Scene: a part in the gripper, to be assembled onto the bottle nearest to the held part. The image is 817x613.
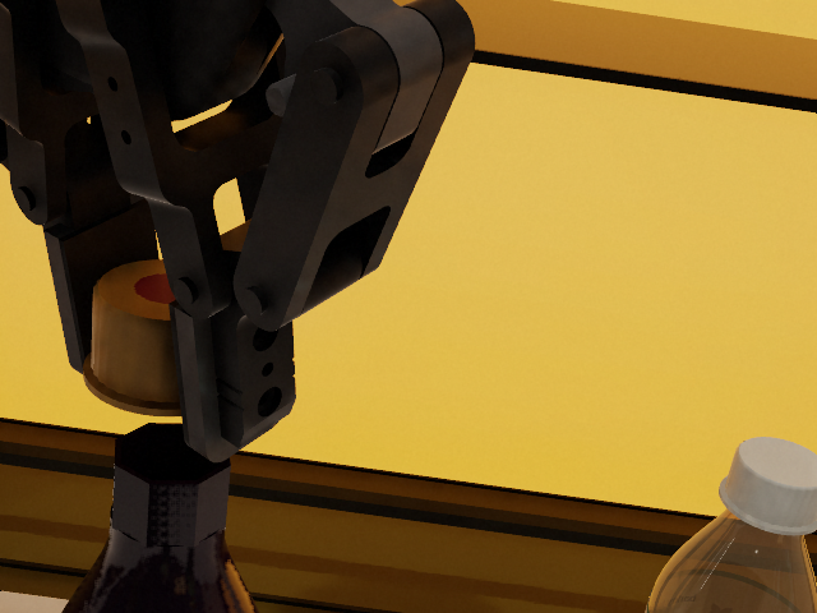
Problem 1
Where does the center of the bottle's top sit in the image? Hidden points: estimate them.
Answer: (172, 451)
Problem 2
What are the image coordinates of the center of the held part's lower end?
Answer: (165, 375)
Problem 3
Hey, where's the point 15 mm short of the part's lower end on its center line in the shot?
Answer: (168, 310)
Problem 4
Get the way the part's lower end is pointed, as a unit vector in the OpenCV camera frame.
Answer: [-0.13, 0.89, 0.43]
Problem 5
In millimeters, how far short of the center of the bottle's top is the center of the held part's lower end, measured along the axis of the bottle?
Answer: 20.4 mm
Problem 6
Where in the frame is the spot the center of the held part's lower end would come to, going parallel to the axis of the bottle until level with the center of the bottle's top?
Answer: (160, 457)
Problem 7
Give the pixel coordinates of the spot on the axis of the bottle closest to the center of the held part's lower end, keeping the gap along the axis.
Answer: (178, 370)
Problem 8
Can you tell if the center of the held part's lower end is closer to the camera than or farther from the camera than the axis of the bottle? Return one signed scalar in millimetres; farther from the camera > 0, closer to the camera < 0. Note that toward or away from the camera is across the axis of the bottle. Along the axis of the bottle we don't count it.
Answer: -2.4
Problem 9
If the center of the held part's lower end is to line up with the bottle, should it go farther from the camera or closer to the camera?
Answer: farther
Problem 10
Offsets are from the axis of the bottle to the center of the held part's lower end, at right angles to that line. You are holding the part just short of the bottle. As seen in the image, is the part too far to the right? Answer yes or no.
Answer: No
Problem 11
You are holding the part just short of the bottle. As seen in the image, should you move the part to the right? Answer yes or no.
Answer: Yes
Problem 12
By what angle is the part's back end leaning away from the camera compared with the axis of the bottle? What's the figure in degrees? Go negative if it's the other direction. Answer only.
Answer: 0
